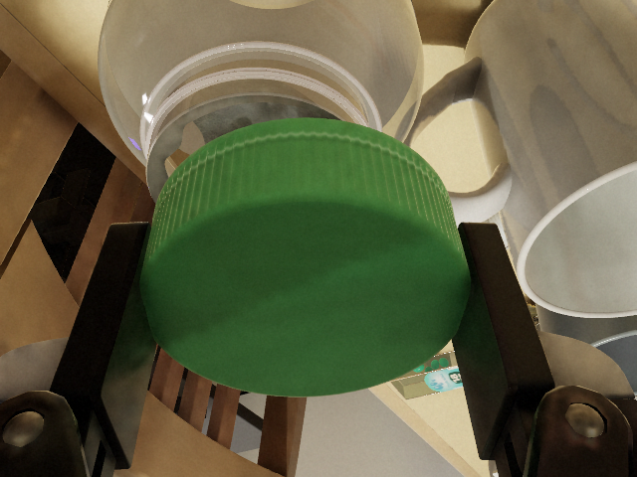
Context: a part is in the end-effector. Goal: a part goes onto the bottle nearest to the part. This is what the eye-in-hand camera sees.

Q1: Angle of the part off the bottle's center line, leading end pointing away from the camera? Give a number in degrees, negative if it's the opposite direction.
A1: 5

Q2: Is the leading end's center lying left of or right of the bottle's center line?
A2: Right

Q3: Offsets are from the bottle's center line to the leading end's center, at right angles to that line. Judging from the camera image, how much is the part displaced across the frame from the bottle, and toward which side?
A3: 8.6 mm toward the right

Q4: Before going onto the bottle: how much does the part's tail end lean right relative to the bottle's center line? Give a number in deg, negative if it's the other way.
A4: -1

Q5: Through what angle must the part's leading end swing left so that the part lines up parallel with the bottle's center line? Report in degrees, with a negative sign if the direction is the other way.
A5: 1
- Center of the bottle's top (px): (262, 186)
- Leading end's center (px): (304, 239)
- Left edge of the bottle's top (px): (146, 186)
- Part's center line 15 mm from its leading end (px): (306, 299)
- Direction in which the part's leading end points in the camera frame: [-0.04, -0.72, 0.69]
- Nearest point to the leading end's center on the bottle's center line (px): (261, 241)
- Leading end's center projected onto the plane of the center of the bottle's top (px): (302, 185)
